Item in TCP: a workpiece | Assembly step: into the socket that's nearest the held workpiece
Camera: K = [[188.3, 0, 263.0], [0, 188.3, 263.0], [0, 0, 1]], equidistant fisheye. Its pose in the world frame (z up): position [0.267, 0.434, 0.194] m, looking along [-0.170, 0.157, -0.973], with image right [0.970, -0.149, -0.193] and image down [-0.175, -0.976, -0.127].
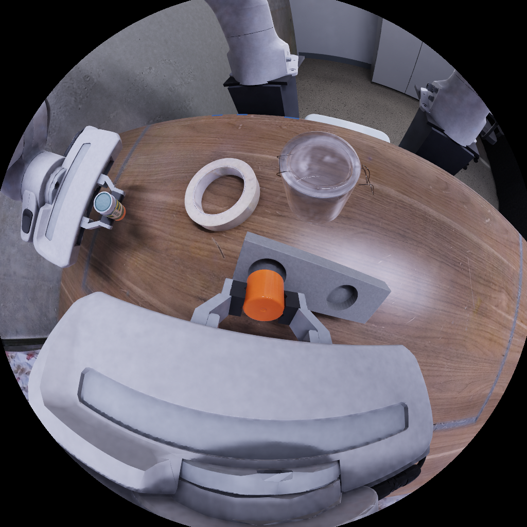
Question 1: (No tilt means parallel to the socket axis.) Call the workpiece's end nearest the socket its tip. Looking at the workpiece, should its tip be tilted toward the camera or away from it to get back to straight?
away
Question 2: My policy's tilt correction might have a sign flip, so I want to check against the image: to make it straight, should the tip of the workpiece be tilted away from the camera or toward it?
The tip should be tilted away from the camera.
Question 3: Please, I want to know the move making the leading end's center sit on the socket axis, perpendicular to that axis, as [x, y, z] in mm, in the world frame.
[-0.1, -2.6, -2.1]
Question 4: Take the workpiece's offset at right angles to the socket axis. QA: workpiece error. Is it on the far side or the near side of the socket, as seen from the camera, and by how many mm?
Near side, 3.2 mm
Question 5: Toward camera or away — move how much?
3.2 mm away from the camera.
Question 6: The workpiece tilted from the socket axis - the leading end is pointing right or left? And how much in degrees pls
0.8° left
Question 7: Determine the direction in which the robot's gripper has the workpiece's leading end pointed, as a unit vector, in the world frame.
[0.03, 0.73, -0.68]
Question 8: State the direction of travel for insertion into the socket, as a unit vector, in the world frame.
[0.00, 0.62, -0.78]
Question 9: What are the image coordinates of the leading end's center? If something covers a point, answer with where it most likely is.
[265, 283]
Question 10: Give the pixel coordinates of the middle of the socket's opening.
[267, 275]
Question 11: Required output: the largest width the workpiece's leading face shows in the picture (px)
37
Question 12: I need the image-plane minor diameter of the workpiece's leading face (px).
26
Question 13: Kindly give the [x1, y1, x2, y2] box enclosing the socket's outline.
[247, 258, 286, 290]
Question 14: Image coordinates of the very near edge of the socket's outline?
[268, 258]
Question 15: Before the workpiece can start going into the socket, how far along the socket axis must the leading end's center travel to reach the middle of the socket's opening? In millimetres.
15.0 mm
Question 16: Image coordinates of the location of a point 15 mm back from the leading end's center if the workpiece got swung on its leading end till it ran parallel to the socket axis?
[264, 296]
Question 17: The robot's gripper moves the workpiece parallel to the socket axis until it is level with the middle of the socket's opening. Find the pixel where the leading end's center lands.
[266, 271]
